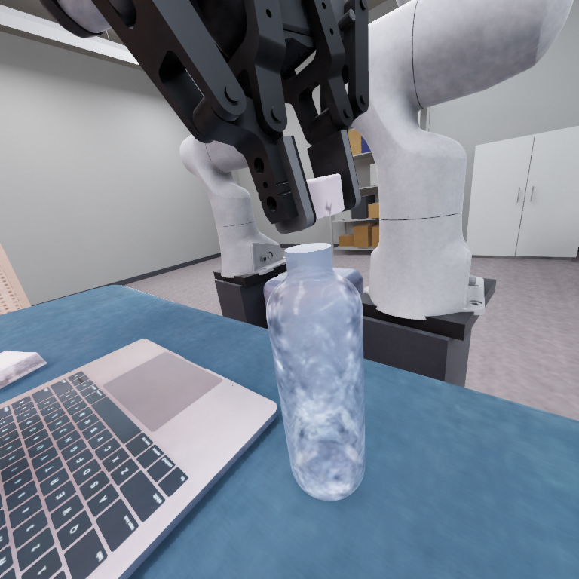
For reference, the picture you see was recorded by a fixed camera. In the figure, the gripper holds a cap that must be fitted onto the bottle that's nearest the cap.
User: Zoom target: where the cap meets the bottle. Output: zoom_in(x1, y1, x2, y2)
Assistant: zoom_in(250, 170, 370, 290)
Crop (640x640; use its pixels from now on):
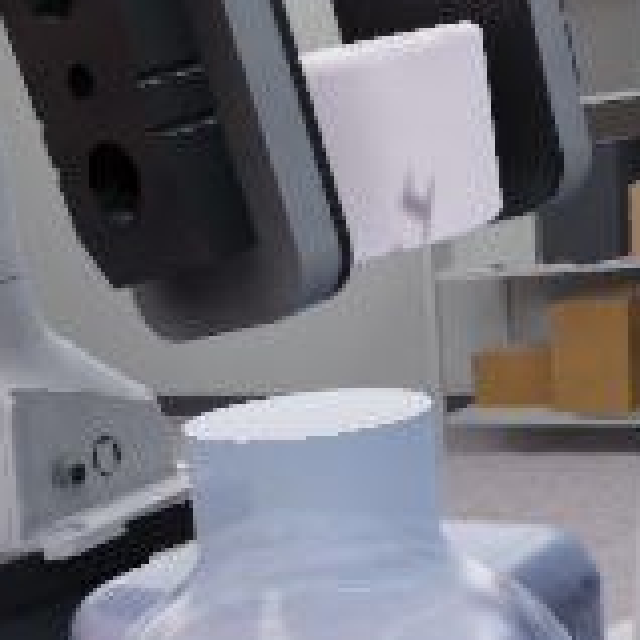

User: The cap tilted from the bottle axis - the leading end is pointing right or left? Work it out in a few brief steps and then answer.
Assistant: Leading end at (338, 240)
10 mm back along its center line: (321, 136)
If it were straight, that would be at (328, 135)
The difference has a component of 7.4 px left
At about 10.37 px/mm, that's 7.4 / 10.37 = 0.7 mm
Its top leans asin(0.7 / 10) = 4° that way, so its leading end points right
=> Right

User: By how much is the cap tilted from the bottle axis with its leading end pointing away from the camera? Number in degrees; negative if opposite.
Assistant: +5

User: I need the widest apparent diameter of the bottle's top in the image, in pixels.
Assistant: 249

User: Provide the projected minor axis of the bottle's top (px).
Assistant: 44

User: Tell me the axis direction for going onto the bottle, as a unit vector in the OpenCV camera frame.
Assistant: [0.12, 0.94, 0.32]

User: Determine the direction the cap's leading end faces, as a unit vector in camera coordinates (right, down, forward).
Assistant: [0.20, 0.90, 0.39]

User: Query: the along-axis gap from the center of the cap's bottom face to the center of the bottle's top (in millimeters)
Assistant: 17.0

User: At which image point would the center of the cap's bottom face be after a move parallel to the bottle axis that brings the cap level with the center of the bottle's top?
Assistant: (353, 408)

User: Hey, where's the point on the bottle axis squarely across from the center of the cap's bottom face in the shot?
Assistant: (290, 246)
